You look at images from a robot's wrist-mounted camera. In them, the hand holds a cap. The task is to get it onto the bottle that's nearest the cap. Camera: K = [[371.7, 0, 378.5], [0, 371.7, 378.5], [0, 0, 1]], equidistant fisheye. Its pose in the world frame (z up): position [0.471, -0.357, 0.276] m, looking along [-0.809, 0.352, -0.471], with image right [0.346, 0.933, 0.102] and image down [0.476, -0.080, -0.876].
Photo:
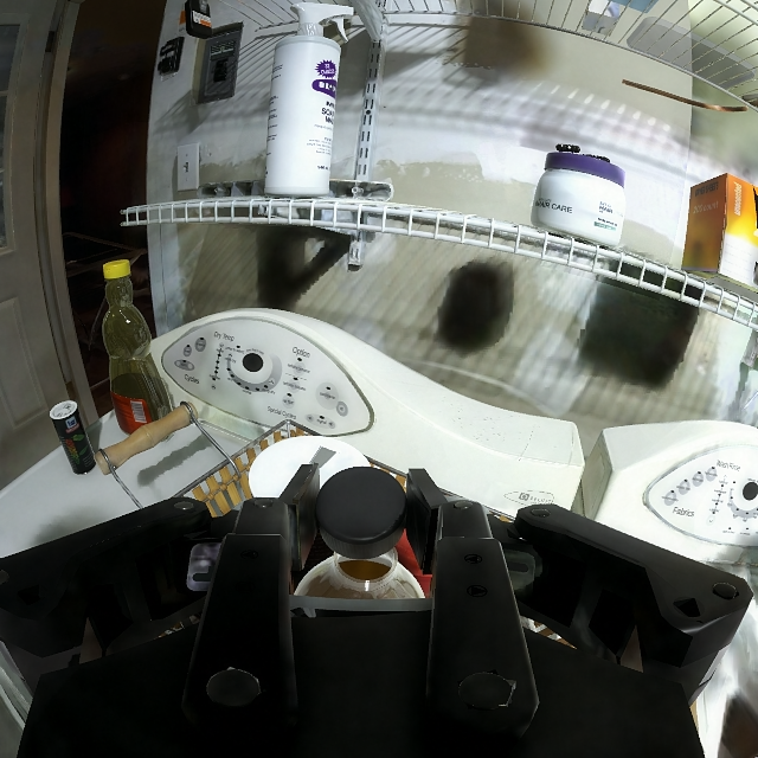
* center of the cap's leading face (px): [362, 520]
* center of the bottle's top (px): [365, 555]
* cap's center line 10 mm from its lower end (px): [362, 506]
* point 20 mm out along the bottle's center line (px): [369, 525]
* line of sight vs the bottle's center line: 34.6°
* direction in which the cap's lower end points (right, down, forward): [-0.03, 0.77, 0.64]
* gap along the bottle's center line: 28 mm
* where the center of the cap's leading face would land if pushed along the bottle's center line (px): [357, 564]

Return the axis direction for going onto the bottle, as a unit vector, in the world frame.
[0.00, 0.00, -1.00]

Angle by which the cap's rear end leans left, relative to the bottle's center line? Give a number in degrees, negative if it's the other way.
3.3

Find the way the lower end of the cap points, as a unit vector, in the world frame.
[-0.16, 0.14, -0.98]

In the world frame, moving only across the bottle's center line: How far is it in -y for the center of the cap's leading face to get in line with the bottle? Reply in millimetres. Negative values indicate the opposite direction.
-5

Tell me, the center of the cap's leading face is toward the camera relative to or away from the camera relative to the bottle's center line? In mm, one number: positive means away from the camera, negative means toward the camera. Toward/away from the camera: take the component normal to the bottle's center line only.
-5

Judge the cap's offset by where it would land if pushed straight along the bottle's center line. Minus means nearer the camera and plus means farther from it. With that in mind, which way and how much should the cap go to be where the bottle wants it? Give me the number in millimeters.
+5 mm

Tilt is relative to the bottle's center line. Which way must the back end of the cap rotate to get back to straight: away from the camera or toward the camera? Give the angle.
Away from the camera, 11.7°

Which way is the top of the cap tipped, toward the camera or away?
toward
